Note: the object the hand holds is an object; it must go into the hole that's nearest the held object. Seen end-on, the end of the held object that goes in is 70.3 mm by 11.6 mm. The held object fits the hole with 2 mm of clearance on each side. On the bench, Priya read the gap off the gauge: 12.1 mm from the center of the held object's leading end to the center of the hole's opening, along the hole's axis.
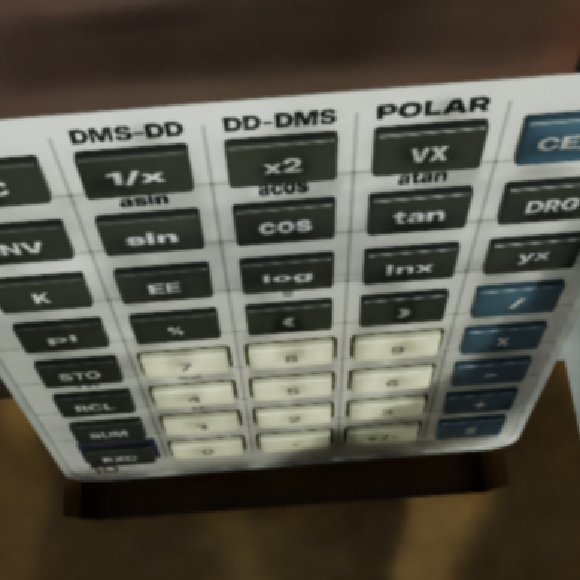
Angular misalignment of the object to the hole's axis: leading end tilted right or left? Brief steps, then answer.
Leading end at [289, 434]
50 mm back along its center line: [280, 290]
If it were straight, that would be at [292, 260]
The difference has a component of 11.8 px left
At about 8.4 px/mm, that's 11.8 / 8.4 = 1.4 mm
Its back end leans asin(1.4 / 50) = 2° that way, so its leading end points right
So: right
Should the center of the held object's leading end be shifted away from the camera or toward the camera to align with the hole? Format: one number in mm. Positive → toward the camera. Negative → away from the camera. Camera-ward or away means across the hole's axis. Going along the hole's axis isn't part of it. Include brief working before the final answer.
Leading end at [289, 434], hole at [284, 463]
Gap along the axis ≈ 12.1 mm
Pushed straight in, it lands at [289, 464]
Its miss has a component of 1.6 px toward the camera
Scale that way ≈ 5.46 px/mm
Offset = 1.6 / 5.46 = 0.3 mm
So: -0.3
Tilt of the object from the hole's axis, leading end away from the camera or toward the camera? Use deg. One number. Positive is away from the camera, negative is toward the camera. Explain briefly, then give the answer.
Leading end at [289, 434]
50 mm back along its center line: [280, 290]
If it were straight, that would be at [292, 260]
The difference has a component of 28.6 px toward the camera
At about 7.15 px/mm, that's 28.6 / 7.15 = 4.0 mm
Its back end leans asin(4.0 / 50) = 5° that way, so its leading end points away from the camera
So: +5
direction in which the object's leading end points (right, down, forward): [0.03, 0.35, 0.94]
